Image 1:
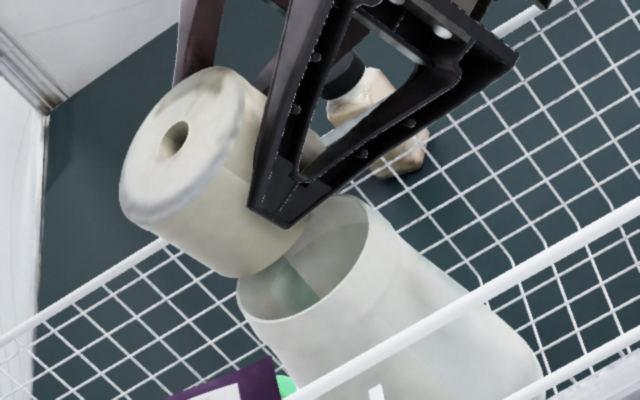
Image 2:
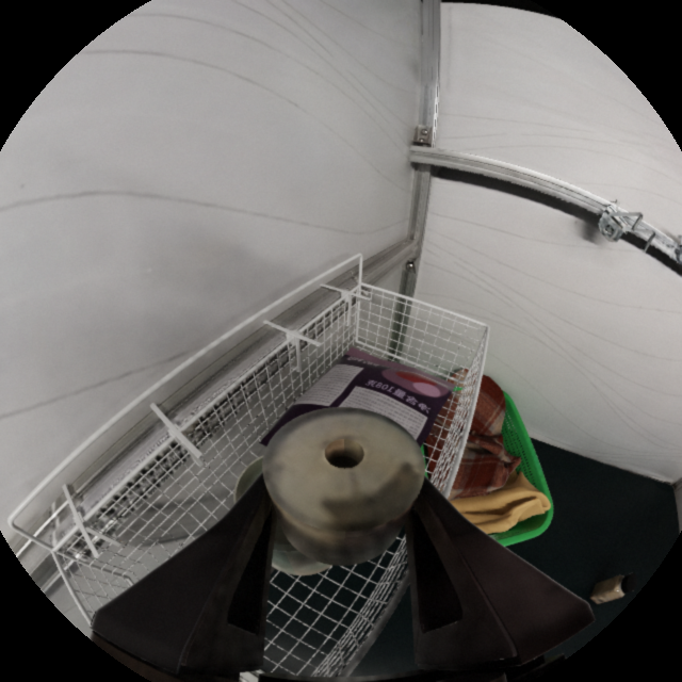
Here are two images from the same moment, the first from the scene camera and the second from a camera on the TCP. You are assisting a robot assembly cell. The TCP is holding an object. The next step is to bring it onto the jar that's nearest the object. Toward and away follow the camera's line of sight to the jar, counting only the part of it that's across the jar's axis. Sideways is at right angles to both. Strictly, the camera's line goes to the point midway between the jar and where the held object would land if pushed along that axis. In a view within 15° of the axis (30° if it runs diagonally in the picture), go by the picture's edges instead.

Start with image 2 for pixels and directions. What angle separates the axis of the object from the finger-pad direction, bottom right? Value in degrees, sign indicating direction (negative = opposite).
0
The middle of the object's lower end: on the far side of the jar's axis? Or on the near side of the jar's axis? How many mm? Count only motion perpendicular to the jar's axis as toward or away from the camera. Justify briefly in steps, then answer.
Image 2: bottom at (341, 508), jar at (284, 494)
Image 1: bottom at (264, 201), jar at (302, 256)
Let g be the gap along the axis, d the offset away from image 2's camera, and s the offset to the right in image 2
s ≈ 22.2 mm
In image 2 it looks -14.7 mm out along the axis: 0.37 g + 0.9 d - 0.22 s = -14.7
In image 1 it looks 19.2 mm out along the axis: 0.83 g - 0.23 d + 0.51 s = 19.2
Solving: g = 5.8 mm, d = -13.3 mm
=> 13.3 mm to the near side
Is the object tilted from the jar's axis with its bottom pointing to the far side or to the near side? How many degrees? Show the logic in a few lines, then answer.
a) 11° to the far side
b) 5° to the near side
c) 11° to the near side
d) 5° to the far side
Bottom at (341, 508)
30 mm back along its center line: (343, 465)
If it were straight, that would be at (344, 481)
The difference has a component of 16.7 px to the far side
At about 2.84 px/mm, that's 16.7 / 2.84 = 5.9 mm
Its top leans asin(5.9 / 30) = 11° that way, so its bottom points to the near side
=> c
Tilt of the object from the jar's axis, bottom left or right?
left
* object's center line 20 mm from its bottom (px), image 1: (215, 168)
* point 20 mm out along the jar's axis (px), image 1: (260, 211)
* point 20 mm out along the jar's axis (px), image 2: (276, 476)
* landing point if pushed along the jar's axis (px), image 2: (341, 512)
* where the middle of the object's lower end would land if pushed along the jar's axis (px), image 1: (276, 213)
